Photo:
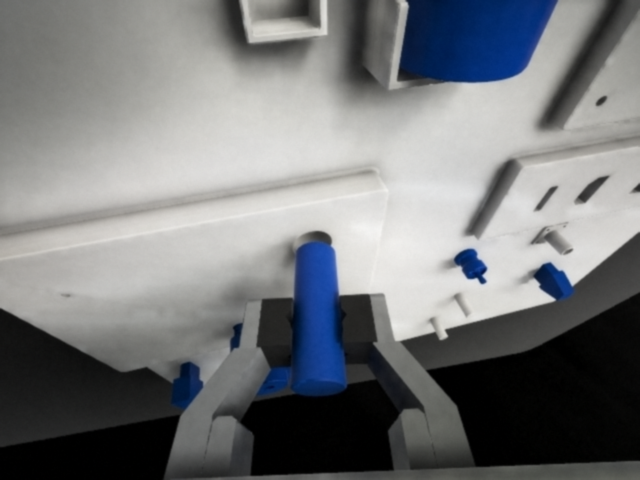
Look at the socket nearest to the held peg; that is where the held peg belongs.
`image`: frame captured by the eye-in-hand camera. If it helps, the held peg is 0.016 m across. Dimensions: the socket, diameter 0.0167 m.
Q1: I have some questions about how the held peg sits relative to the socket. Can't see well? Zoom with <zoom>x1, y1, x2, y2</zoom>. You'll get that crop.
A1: <zoom>190, 170, 450, 430</zoom>
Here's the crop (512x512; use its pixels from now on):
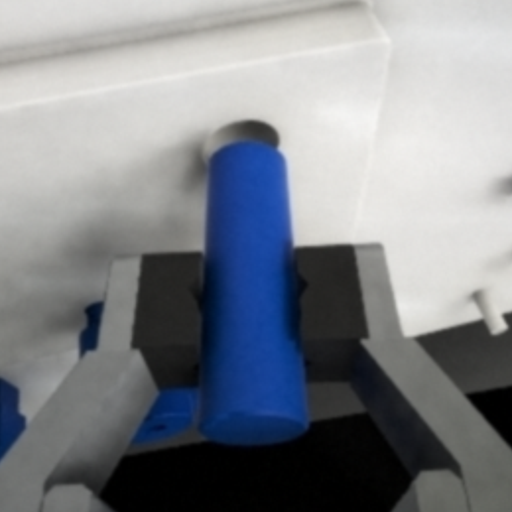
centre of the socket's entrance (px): (241, 148)
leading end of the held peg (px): (247, 166)
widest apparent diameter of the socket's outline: 78 px
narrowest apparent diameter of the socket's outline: 49 px
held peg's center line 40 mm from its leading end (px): (251, 367)
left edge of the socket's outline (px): (203, 159)
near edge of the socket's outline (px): (233, 123)
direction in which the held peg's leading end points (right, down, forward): [-0.03, -0.74, 0.67]
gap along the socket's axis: 8 mm
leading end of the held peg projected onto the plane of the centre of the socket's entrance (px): (239, 138)
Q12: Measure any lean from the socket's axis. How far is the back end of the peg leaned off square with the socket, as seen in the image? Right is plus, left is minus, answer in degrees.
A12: -11.4°
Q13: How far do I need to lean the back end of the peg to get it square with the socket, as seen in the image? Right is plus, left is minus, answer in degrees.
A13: 11.4°
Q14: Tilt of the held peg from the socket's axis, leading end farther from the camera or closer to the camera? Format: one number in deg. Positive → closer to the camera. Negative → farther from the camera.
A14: -3.1
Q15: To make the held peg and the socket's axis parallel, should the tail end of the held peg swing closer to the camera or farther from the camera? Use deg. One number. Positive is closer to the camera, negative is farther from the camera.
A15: -3.1
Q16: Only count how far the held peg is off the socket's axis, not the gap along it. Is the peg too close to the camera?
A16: Yes.
